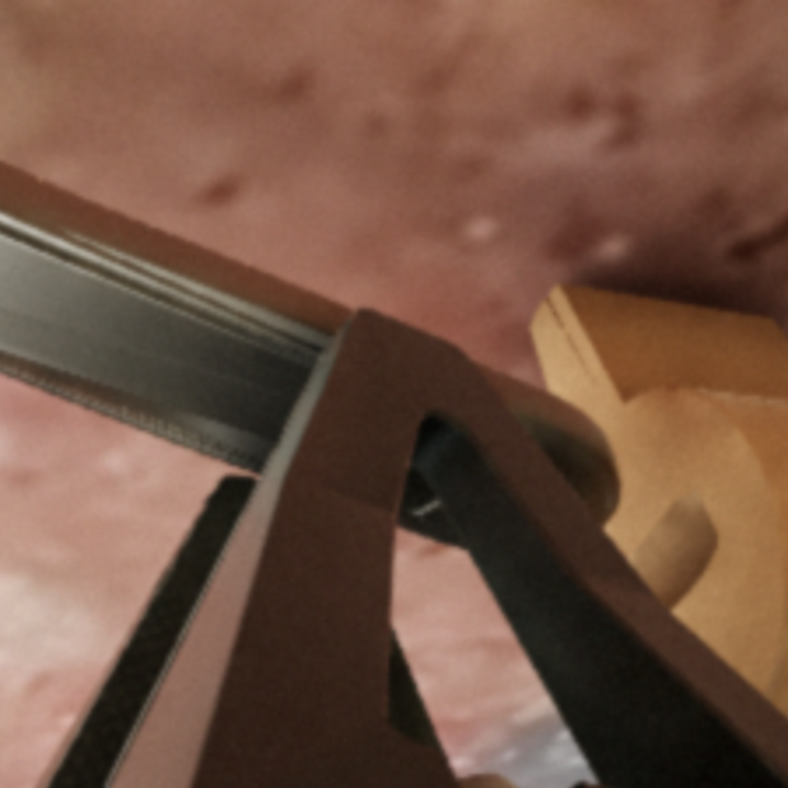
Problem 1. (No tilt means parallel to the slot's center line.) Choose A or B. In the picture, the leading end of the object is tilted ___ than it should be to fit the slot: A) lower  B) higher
A
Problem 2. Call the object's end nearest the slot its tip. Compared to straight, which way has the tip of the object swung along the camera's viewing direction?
Away from the camera
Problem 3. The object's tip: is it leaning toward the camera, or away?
away
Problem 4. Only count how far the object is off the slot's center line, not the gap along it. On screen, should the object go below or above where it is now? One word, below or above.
below
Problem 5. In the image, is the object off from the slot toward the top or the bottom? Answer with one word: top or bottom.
top
